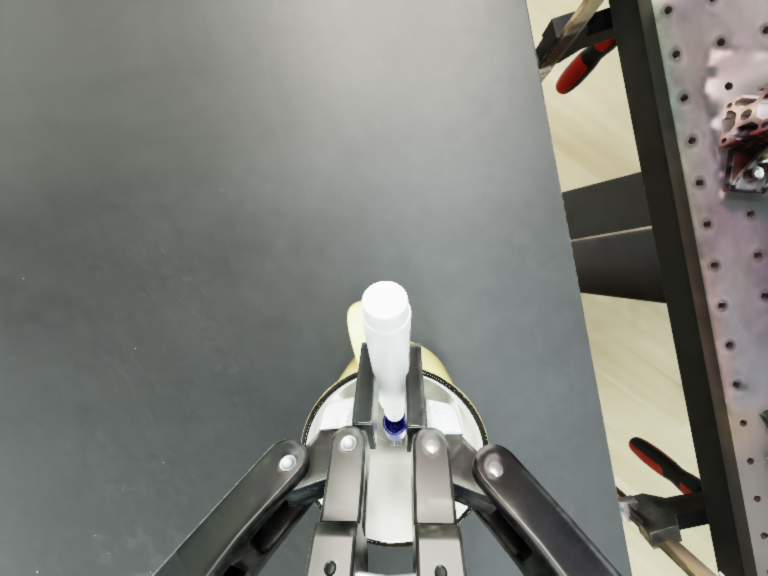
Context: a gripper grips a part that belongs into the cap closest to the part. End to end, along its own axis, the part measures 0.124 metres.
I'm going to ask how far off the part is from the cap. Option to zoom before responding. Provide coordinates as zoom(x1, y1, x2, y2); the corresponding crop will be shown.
zoom(350, 360, 450, 460)
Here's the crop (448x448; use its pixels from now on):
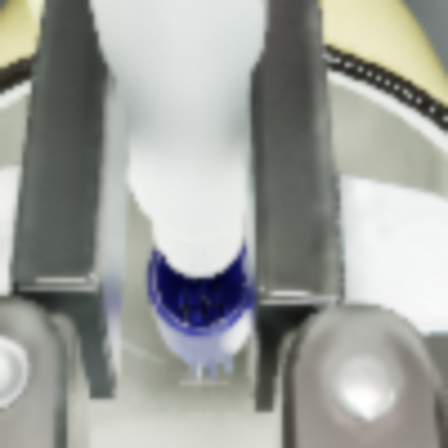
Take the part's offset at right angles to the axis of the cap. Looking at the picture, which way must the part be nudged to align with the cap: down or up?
Down
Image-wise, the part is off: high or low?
High
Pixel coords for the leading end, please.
[199, 229]
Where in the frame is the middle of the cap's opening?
[200, 277]
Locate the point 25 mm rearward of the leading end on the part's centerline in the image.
[194, 178]
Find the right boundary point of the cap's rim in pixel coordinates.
[246, 276]
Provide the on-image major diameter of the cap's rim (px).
98
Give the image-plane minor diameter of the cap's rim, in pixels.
90
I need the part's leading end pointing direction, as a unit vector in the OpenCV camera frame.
[0.05, 0.58, 0.81]
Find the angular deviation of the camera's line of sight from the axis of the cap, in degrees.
12.3
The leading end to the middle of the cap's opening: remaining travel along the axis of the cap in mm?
Unclear from nearly end-on: probably 6 to 29 mm. A look from the side would help.
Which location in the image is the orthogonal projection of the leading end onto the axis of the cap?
[196, 244]
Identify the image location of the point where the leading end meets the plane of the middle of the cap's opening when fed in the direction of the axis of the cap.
[202, 263]
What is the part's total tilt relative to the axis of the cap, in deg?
0.8
